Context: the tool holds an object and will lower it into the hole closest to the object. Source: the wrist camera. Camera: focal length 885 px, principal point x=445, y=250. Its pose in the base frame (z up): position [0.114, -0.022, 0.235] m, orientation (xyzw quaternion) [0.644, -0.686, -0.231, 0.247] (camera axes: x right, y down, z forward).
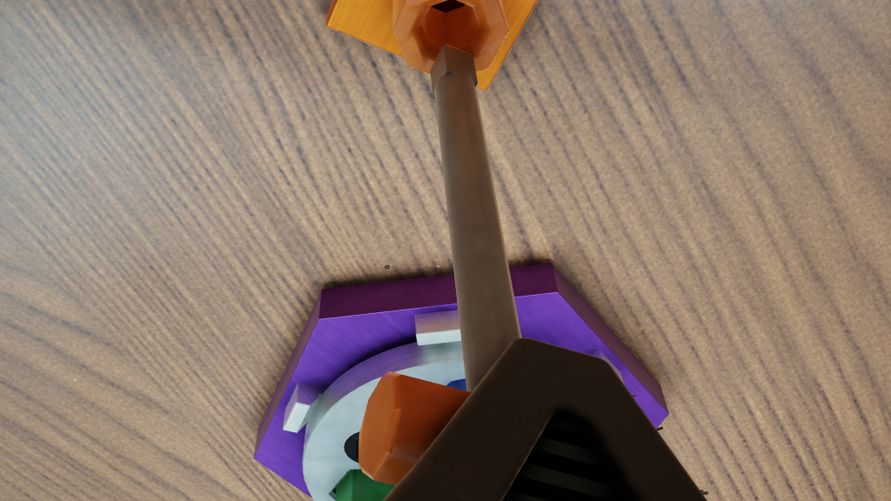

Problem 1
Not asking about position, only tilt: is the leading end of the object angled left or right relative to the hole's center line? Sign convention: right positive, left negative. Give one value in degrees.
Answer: -1

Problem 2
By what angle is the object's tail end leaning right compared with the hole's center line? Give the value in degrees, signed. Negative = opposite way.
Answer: 1

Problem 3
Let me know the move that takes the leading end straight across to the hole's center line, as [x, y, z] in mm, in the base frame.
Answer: [5.7, -0.5, 0.0]

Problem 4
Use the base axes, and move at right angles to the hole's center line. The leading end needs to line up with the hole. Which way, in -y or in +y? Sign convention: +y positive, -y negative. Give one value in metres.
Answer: -0.0005

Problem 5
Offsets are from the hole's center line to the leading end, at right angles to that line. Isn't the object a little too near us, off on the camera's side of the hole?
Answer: No

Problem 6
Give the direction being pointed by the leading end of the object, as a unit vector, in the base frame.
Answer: [0.00, 0.02, -1.00]

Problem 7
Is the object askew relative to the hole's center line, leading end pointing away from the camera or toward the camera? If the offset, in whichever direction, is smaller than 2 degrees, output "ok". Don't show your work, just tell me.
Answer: ok

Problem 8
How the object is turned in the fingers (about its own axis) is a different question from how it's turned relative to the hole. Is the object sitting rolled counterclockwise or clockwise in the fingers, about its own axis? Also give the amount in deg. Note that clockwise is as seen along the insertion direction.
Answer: Clockwise, 9 degrees

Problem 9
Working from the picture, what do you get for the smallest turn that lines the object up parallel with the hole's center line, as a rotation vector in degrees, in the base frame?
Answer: [-1, 0, 0]
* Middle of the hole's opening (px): x=451, y=30
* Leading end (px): x=450, y=58
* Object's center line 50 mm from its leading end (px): x=467, y=176
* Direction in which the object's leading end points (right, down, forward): [-0.06, -0.64, 0.77]
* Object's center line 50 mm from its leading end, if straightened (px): x=462, y=175
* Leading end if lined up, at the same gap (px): x=451, y=36
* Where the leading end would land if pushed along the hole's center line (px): x=450, y=52
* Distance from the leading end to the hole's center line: 0.0057 m
